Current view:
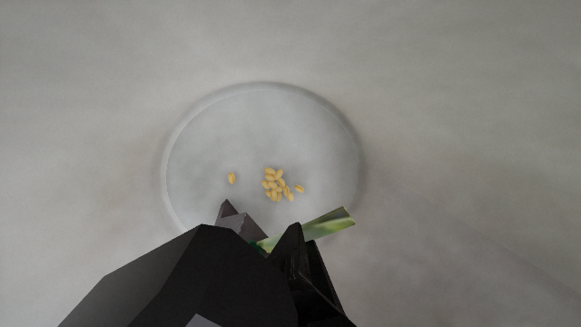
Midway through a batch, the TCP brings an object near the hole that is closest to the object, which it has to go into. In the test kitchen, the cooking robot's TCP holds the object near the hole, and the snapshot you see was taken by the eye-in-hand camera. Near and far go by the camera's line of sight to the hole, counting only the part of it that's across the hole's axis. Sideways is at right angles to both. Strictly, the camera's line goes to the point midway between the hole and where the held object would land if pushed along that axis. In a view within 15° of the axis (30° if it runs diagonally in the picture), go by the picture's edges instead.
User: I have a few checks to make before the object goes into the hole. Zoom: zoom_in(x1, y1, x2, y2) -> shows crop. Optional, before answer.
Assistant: zoom_in(230, 180, 340, 290)
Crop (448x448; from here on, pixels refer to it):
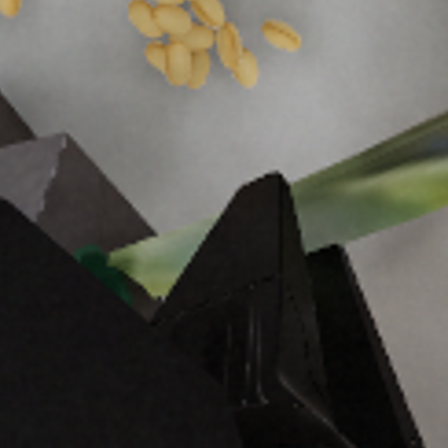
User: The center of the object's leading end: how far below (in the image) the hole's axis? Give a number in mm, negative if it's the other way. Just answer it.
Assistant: -1.0
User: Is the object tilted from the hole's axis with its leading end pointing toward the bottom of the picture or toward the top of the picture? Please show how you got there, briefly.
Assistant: Leading end at (131, 272)
50 mm back along its center line: (308, 203)
If it were straight, that would be at (325, 239)
The difference has a component of 37.2 px toward the top of the picture
At about 4.97 px/mm, that's 37.2 / 4.97 = 7.5 mm
Its tail end leans asin(7.5 / 50) = 9° that way, so its leading end points toward the bottom of the picture
Answer: Down
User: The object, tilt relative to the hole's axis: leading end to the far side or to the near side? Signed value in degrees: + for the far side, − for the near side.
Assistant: 6
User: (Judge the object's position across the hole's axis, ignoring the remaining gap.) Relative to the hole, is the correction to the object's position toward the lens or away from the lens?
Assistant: Toward the lens
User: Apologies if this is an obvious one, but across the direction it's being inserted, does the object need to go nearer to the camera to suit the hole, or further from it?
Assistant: nearer
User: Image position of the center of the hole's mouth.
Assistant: (104, 281)
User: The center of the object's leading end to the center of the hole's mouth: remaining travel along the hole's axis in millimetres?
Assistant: 1.4 mm
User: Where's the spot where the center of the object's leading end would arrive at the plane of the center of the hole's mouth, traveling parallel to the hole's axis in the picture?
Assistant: (126, 272)
